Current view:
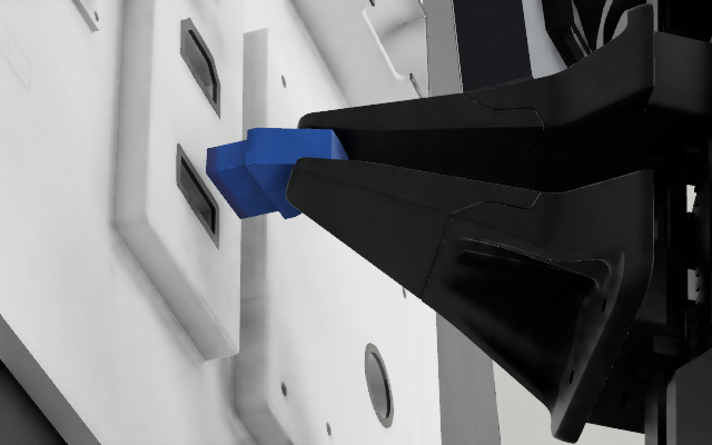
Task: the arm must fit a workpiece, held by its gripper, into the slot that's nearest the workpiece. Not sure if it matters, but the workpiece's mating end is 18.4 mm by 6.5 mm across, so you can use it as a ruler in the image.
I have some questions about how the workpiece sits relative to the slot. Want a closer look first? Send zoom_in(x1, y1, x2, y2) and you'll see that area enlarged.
zoom_in(150, 90, 310, 250)
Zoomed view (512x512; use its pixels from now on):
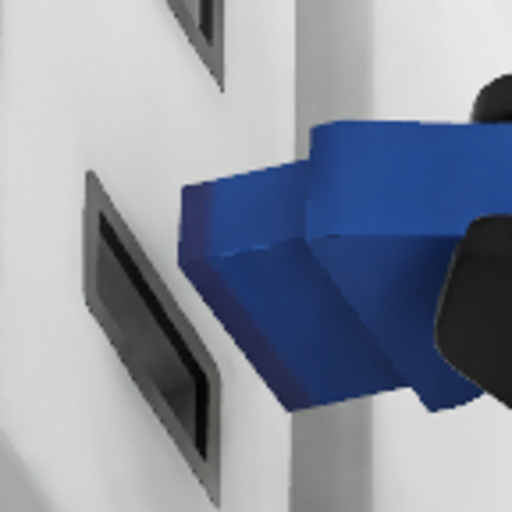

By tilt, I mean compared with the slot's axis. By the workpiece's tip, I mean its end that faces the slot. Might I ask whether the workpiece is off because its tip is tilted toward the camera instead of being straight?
No

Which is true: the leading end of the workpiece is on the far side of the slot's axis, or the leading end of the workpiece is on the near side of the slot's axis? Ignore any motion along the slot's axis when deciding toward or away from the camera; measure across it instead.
Far side

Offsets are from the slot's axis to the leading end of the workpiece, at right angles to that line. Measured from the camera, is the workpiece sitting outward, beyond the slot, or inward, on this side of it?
Outward

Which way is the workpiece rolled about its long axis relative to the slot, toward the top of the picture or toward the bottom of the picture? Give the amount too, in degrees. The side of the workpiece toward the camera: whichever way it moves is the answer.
4° down

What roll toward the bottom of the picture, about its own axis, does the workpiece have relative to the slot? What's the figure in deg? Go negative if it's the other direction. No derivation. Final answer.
4

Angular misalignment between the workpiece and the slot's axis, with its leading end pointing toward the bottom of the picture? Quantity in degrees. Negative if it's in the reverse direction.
-1

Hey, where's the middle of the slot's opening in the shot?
(152, 337)

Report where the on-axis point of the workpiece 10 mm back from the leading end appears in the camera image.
(373, 270)

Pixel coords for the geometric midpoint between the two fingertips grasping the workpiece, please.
(449, 234)

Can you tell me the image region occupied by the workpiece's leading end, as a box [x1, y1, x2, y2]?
[176, 185, 290, 414]

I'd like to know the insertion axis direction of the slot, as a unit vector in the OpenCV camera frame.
[-0.94, 0.22, 0.26]

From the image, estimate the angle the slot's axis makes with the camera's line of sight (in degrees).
72

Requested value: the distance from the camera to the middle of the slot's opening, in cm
57.8 cm

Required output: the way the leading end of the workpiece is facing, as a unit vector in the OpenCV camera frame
[-0.93, 0.19, 0.30]

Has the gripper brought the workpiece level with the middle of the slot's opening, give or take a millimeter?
No

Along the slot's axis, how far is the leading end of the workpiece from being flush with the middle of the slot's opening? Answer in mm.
5.0 mm

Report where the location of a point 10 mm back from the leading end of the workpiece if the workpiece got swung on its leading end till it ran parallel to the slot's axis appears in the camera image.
(375, 266)

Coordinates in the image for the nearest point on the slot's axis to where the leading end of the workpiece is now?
(222, 320)

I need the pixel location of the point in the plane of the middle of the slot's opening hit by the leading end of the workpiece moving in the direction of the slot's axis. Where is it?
(164, 317)
